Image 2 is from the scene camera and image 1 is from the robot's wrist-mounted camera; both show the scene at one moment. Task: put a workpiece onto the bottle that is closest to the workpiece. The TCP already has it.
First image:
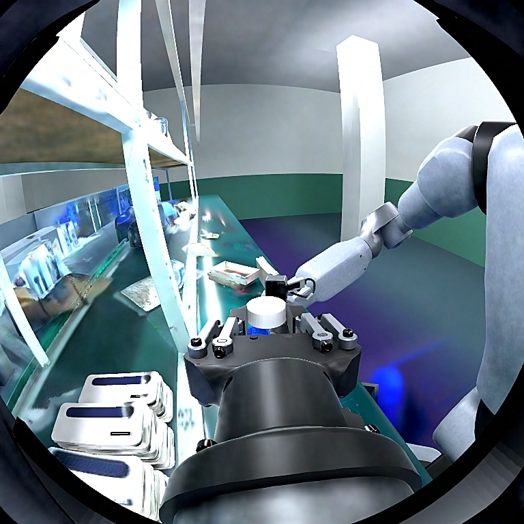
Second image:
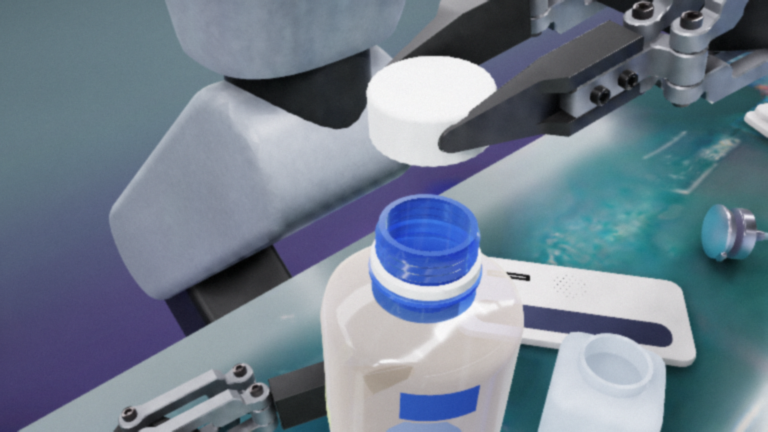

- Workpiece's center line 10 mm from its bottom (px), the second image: [431, 100]
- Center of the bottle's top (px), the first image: [255, 334]
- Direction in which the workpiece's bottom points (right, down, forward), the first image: [0.03, 0.96, 0.29]
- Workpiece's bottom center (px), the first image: [266, 318]
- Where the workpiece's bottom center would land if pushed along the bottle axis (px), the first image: [267, 338]
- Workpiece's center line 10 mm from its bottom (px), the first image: [266, 309]
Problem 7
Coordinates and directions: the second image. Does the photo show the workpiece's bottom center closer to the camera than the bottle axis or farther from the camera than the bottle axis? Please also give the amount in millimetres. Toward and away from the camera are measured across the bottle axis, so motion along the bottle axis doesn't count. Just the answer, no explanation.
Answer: 13.3 mm farther
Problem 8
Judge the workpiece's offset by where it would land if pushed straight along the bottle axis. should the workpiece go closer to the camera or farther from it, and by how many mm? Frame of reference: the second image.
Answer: closer to the camera, 13.3 mm
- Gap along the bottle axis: 24.4 mm
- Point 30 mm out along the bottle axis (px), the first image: [254, 310]
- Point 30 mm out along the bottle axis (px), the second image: [435, 138]
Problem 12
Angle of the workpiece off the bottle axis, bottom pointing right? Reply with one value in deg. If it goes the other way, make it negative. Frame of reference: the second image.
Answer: +4
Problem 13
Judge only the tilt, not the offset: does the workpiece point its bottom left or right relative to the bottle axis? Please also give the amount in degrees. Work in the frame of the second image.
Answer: 4° right
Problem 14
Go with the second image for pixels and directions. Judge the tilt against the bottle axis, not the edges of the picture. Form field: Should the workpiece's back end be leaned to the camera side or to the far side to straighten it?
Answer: The back end should be leaned 2° to the far side.
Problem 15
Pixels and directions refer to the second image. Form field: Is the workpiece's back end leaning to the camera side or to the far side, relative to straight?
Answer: The back end leans 2° to the camera side.
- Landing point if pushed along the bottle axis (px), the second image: [426, 196]
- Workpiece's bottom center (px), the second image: [431, 130]
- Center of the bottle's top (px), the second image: [428, 223]
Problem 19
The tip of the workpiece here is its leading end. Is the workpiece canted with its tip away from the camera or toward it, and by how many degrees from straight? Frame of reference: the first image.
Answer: Tip toward the camera, 5°
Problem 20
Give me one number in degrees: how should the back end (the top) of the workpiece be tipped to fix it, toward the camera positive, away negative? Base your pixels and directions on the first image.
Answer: +5°
